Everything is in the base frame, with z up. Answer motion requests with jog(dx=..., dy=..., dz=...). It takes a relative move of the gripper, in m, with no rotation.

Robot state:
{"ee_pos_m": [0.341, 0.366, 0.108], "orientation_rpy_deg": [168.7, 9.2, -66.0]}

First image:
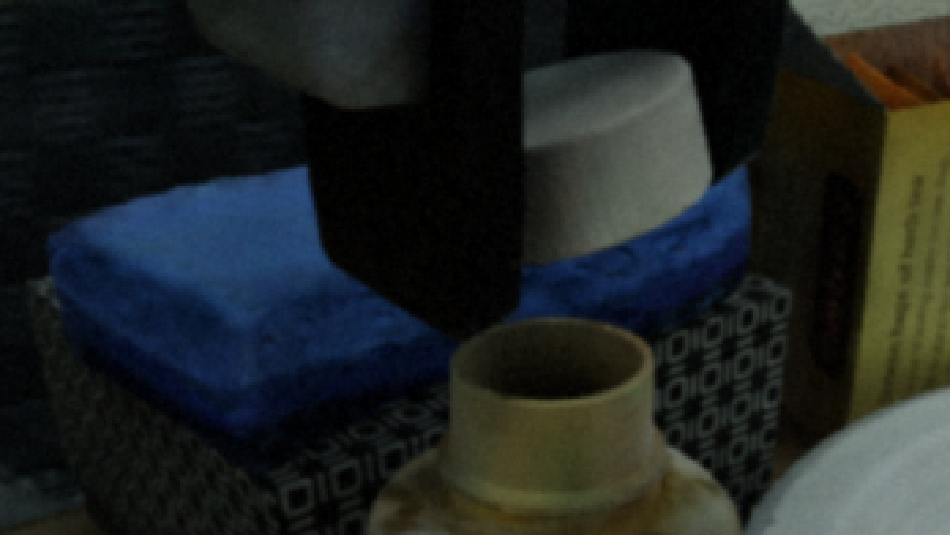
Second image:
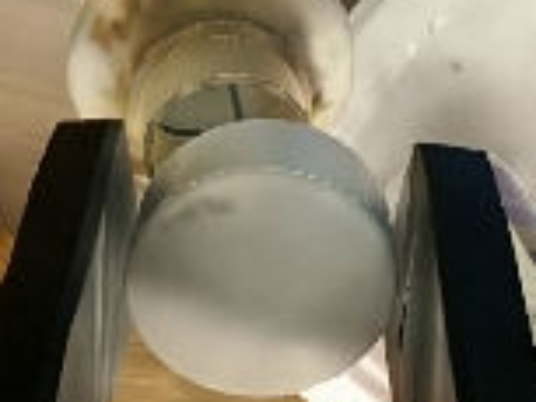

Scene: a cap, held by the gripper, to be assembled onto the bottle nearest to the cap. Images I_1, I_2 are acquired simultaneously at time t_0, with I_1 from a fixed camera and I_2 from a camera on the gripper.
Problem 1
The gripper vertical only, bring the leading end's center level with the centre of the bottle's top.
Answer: jog(dx=0.000, dy=0.000, dz=-0.016)
